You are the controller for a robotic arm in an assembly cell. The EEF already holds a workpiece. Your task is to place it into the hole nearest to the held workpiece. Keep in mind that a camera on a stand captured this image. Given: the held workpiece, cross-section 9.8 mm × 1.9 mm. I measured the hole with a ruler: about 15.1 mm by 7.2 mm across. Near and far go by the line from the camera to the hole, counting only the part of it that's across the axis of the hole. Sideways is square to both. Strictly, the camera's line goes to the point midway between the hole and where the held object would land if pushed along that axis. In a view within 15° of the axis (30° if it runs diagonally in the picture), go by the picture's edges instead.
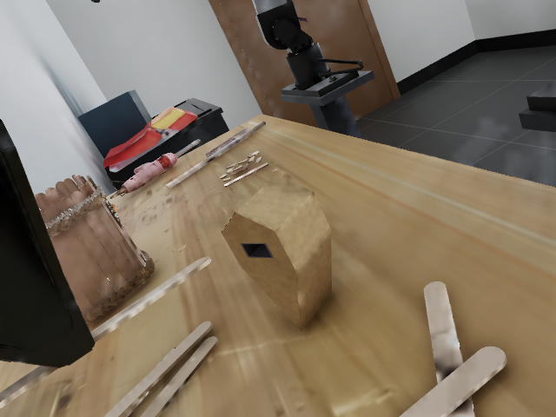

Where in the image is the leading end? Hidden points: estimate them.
x=208, y=258
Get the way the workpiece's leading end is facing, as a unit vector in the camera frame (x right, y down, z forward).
[0.66, -0.45, 0.60]
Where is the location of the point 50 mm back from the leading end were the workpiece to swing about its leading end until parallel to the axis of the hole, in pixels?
x=117, y=344
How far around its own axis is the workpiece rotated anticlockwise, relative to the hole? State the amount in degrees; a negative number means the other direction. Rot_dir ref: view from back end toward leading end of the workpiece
6.0
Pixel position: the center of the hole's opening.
x=256, y=250
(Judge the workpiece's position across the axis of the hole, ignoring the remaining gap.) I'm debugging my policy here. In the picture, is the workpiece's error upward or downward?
Upward
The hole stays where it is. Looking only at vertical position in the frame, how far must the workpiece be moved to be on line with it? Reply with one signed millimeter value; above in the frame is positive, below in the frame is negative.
-12.4 mm
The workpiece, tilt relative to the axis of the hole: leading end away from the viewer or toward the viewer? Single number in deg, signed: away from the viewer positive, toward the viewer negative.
-1.0
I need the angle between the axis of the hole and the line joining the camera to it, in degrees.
57.8°
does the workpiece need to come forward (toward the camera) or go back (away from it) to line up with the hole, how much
forward, 3.9 mm
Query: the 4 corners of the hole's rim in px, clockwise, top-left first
x=242, y=244, x=264, y=244, x=271, y=257, x=249, y=256
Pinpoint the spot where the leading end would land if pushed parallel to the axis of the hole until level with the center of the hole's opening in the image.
x=234, y=234
